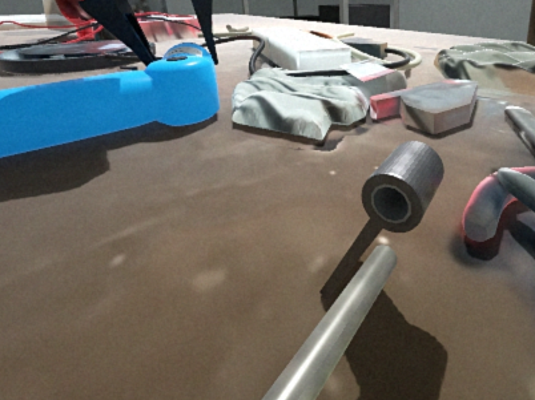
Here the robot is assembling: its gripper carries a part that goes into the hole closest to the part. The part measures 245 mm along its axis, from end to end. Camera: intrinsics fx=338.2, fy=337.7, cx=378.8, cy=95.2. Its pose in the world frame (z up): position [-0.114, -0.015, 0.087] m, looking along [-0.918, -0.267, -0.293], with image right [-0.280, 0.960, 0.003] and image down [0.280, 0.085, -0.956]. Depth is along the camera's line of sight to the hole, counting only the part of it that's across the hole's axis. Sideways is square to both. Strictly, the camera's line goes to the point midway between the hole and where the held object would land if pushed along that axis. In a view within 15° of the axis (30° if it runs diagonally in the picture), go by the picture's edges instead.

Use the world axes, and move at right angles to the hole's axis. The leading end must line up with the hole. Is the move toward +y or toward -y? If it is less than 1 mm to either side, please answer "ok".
-y
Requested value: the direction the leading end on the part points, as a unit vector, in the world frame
[-0.98, 0.13, -0.12]
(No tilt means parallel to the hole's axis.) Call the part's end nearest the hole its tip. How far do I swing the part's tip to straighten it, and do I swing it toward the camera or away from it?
7°, toward the camera
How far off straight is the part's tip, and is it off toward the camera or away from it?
7°, away from the camera
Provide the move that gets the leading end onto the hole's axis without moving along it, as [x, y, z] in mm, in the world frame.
[-0.6, -4.6, 2.0]
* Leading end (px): (385, 257)
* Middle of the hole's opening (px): (390, 204)
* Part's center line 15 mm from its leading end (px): (347, 312)
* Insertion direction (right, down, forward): [0.41, -0.27, 0.87]
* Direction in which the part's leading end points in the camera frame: [0.40, -0.15, 0.90]
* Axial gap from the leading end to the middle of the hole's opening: 14 mm
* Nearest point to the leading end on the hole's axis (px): (363, 241)
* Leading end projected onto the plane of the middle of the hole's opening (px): (408, 216)
